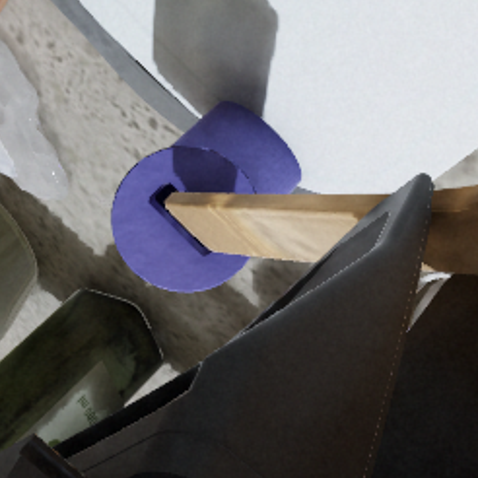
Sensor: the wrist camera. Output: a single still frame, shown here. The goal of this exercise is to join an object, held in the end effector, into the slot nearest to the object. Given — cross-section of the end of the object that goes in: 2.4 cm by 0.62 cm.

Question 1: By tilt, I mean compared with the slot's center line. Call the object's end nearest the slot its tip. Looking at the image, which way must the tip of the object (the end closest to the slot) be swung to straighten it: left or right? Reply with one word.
right

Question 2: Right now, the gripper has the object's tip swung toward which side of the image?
Left

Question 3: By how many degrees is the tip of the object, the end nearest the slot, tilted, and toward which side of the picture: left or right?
16° to the left

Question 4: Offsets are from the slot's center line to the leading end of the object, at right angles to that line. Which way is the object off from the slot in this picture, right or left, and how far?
Right, 1.9 mm
